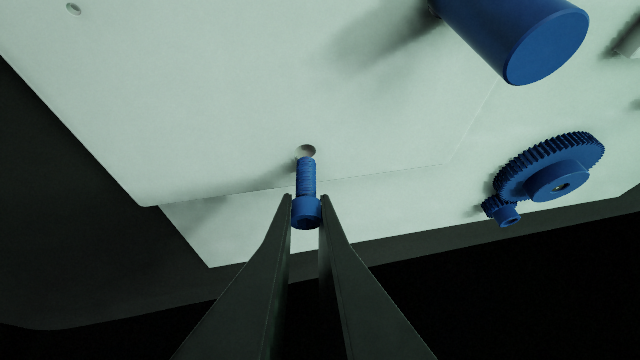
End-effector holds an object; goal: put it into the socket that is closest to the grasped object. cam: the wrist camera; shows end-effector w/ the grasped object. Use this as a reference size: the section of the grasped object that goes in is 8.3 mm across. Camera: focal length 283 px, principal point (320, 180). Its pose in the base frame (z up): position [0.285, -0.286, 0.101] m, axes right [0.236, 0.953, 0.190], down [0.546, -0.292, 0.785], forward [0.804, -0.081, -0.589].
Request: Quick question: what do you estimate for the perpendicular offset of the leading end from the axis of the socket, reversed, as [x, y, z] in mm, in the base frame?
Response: [-3.4, 0.9, 0.0]
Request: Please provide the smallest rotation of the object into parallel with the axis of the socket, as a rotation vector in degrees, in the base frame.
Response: [-9, 0, 0]
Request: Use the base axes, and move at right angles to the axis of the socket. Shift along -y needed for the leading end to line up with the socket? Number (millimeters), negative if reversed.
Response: -0.9
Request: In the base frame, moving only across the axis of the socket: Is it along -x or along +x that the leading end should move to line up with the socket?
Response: -x
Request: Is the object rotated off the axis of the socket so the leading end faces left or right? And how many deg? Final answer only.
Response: 9° right
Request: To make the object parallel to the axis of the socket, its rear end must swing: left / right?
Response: Right
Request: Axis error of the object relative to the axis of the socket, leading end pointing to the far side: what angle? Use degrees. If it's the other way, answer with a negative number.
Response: -1
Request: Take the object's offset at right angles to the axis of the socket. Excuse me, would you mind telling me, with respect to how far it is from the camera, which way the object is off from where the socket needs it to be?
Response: Too far from the camera
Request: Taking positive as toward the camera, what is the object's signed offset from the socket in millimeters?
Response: -3.4 mm
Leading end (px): (306, 162)
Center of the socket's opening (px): (305, 152)
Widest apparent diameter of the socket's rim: 22 px
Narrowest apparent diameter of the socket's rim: 15 px
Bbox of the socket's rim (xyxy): [294, 144, 315, 159]
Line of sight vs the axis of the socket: 48°
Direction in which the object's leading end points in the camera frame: [-0.03, -0.82, 0.57]
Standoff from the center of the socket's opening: 2.7 mm
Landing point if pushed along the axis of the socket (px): (305, 157)
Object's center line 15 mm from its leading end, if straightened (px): (312, 191)
